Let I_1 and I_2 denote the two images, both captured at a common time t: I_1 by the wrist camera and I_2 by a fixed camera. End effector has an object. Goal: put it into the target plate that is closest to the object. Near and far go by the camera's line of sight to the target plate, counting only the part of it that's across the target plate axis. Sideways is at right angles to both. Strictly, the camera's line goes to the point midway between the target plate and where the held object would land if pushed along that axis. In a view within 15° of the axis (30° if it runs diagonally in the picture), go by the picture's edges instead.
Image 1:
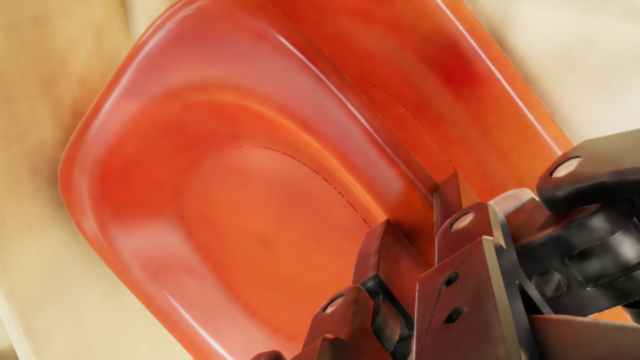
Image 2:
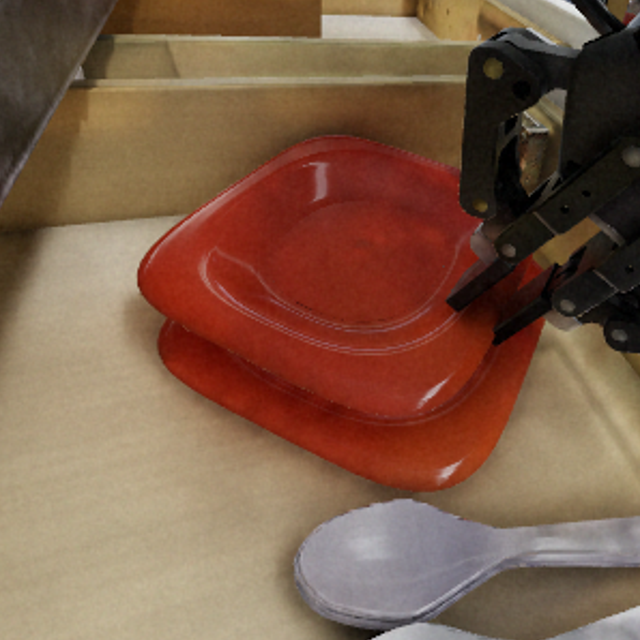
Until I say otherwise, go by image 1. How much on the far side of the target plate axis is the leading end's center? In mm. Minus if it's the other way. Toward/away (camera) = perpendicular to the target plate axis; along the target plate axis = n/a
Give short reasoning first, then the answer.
Image 1: leading end at (284, 251), target plate at (335, 209)
Image 2: leading end at (360, 255), target plate at (377, 294)
Let g be the gap along the axis, d the offset away from image 1's camera, and s the offset downward in image 1
s ≈ -1.9 mm
In image 1 it looks 21.8 mm out along the axis: 0.73 g + 0.68 d = 21.8
In image 2 it looks -9.1 mm across the axis (right is positive): -0.95 d - 0.31 s = -9.1
Solving: g = 20.4 mm, d = 10.2 mm
Answer: 10.2
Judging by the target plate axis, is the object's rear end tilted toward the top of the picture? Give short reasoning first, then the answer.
Leading end at (284, 251)
10 mm back along its center line: (268, 270)
If it were straight, that would be at (266, 269)
The difference has a component of 2.4 px toward the bottom of the picture
At about 3.13 px/mm, that's 2.4 / 3.13 = 0.8 mm
Its rear end leans asin(0.8 / 10) = 5° that way, so its leading end points toward the top of the picture
Answer: No
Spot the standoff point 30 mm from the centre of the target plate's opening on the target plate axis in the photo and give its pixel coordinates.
(285, 259)
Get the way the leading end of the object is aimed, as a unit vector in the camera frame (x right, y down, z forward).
[0.49, -0.54, 0.69]
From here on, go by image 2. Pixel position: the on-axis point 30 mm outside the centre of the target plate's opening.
(380, 247)
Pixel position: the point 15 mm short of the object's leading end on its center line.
(360, 231)
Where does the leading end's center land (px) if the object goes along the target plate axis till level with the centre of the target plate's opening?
(359, 286)
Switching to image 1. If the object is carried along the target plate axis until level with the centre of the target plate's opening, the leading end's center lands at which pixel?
(317, 219)
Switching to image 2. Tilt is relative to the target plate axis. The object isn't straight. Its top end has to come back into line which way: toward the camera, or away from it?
away
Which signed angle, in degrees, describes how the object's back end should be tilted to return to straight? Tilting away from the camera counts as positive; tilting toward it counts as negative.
+4°
